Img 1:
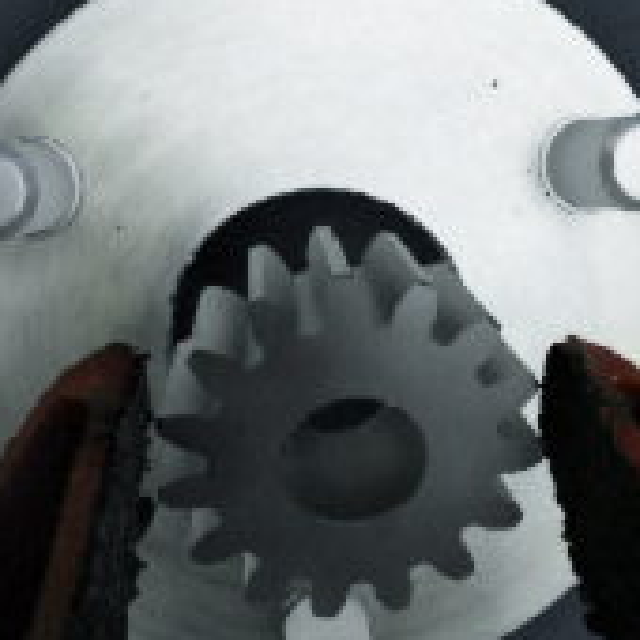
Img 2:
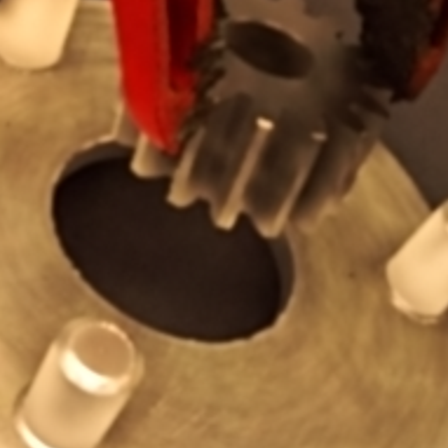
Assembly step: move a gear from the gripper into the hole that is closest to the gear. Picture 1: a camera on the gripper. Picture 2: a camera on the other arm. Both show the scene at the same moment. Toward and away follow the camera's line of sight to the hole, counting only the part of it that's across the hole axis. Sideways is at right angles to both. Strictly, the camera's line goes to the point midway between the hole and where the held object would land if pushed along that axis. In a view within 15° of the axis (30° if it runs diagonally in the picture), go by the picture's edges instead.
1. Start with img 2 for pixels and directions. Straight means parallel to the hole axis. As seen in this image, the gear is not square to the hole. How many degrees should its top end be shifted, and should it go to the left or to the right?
6 degrees, to the right

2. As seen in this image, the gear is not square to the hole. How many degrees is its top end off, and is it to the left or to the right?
6 degrees, to the left

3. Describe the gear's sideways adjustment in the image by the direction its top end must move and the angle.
Right, 6°

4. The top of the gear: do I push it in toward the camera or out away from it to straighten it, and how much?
In toward the camera, 3 degrees

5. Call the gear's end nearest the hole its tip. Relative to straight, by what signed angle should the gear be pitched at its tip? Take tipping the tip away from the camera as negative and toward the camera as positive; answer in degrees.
-3°
